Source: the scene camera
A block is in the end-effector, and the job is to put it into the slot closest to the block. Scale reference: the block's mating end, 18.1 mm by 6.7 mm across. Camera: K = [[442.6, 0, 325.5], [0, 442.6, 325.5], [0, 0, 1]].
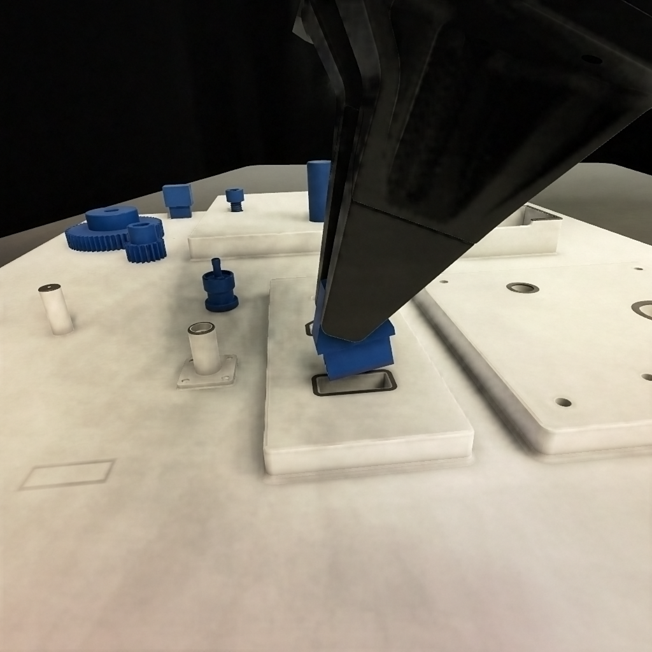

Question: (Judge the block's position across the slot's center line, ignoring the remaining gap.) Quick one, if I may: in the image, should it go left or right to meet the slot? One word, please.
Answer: left

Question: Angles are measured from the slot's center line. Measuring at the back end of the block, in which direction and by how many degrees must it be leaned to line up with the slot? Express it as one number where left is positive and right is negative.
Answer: -11°

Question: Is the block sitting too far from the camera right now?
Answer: Yes

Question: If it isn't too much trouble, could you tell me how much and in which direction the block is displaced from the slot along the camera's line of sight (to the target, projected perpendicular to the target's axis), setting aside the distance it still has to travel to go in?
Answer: 1.0 mm away from the camera

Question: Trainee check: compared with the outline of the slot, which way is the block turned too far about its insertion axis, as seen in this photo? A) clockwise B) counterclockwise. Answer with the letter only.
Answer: B
